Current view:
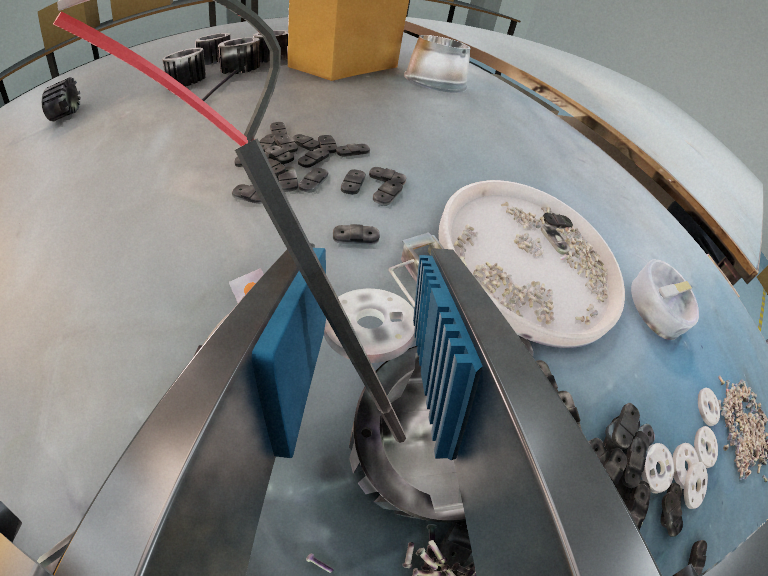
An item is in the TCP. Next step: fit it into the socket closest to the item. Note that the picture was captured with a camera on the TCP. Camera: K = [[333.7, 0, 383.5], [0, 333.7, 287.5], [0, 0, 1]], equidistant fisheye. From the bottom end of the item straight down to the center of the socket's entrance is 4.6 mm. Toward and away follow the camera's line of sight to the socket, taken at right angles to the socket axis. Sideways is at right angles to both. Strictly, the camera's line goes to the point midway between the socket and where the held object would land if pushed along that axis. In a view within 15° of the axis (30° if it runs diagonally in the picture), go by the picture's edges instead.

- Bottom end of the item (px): [369, 325]
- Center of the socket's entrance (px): [451, 426]
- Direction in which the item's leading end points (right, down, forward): [-0.05, 0.77, 0.63]
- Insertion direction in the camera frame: [-0.13, 0.59, 0.79]
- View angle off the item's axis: 44°
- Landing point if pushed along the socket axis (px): [368, 333]
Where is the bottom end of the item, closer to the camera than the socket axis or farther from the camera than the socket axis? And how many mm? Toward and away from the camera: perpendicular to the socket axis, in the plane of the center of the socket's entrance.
13 mm farther
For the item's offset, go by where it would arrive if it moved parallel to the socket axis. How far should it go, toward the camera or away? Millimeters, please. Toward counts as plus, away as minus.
+13 mm
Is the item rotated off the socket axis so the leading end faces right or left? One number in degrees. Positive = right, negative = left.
11
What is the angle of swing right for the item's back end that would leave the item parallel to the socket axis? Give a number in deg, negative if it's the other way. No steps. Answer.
11
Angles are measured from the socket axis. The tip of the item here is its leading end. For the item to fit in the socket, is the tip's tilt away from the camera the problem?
No
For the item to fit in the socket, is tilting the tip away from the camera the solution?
Yes
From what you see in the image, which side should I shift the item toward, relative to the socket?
The right
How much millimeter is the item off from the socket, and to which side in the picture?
32 mm to the left
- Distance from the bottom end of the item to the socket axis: 35 mm
